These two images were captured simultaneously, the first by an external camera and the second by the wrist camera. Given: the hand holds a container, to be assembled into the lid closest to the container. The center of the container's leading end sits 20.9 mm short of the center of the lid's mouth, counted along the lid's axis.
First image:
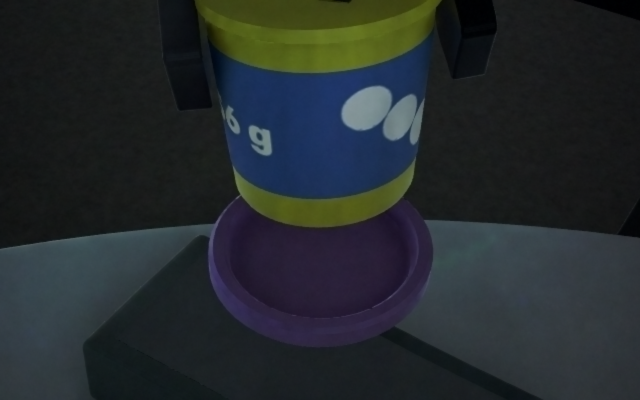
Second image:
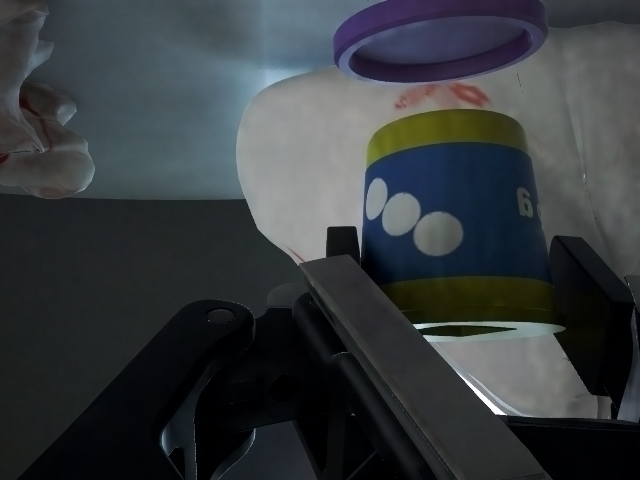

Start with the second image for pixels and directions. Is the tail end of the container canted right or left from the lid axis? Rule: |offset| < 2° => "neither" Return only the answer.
neither

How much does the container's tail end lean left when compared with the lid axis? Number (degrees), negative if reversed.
1

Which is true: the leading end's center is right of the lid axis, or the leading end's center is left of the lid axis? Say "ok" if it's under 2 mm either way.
ok

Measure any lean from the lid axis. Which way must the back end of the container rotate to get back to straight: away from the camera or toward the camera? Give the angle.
Away from the camera, 10°

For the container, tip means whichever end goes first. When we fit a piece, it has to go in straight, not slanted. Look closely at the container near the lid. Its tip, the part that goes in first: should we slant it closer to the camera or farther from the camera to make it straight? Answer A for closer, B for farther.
A
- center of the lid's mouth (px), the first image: (320,242)
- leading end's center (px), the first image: (325,177)
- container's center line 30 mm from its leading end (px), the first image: (319,50)
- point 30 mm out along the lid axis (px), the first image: (325,143)
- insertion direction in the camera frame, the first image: [-0.03, 0.72, 0.70]
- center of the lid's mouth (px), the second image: (438,54)
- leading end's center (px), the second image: (444,139)
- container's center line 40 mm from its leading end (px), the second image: (453,302)
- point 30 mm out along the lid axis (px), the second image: (447,176)
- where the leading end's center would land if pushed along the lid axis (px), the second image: (438,55)
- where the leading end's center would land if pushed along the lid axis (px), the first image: (322,244)
